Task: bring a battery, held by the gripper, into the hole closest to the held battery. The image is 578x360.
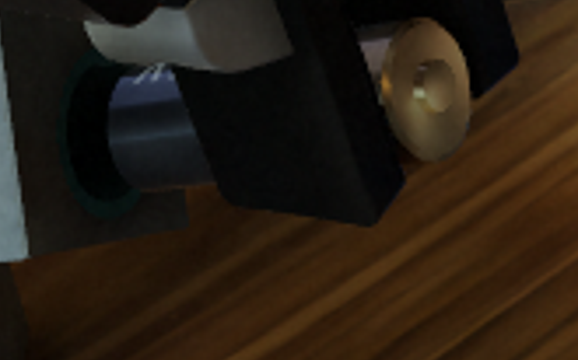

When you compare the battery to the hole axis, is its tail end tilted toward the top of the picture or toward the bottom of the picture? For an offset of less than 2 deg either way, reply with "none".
none

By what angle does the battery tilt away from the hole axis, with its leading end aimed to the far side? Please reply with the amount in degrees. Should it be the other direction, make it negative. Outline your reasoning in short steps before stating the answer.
If it were straight, the battery would be seen about 48° from end-on
It's seen about 40° from end-on
Its tail end leans 48 - 40 = 8° to the near side, so its leading end points to the far side
Final answer: 8

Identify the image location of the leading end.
(144, 126)

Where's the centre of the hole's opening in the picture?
(106, 131)

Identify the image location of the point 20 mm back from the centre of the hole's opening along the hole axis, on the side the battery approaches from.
(235, 117)

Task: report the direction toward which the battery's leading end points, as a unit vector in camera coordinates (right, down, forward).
[-0.67, 0.10, 0.74]

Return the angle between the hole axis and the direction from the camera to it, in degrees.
48

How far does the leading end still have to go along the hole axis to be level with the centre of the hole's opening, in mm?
6.4 mm

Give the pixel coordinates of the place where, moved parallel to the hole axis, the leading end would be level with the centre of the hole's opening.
(104, 131)

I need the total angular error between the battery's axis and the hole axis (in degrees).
8
